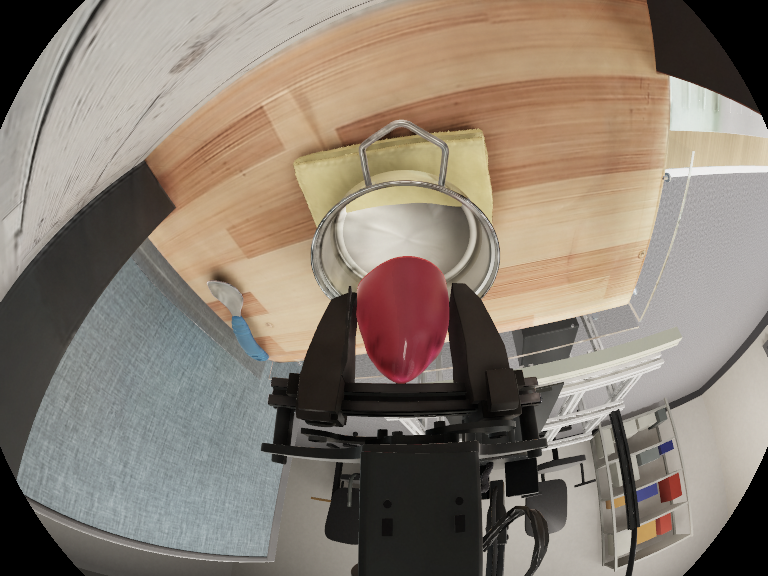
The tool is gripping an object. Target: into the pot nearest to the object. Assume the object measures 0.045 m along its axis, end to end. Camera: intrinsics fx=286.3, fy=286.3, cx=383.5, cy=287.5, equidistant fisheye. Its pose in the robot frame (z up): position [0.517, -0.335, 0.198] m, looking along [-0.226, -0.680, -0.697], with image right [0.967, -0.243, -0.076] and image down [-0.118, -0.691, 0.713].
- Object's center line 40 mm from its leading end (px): (405, 373)
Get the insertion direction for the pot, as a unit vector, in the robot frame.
[0.00, 0.00, -1.00]
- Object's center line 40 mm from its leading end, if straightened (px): (399, 367)
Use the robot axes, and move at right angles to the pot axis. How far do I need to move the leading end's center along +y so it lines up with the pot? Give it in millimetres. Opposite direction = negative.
-7.3
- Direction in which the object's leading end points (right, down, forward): [0.01, -0.80, 0.60]
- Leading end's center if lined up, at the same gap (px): (402, 300)
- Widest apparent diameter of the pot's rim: 183 px
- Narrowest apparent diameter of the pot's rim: 142 px
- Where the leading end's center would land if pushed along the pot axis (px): (404, 259)
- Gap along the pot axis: 20.6 mm
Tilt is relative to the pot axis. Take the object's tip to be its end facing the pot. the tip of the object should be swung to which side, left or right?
right
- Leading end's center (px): (403, 288)
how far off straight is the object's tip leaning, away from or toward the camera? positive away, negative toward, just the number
-7°
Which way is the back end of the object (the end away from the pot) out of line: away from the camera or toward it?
Away from the camera
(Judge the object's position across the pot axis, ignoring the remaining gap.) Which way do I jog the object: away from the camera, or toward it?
away
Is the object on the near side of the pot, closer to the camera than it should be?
Yes
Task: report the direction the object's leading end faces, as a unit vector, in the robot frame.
[-0.03, 0.14, -0.99]
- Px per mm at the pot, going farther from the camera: 1.4
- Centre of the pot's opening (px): (404, 270)
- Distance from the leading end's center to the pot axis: 7.5 mm
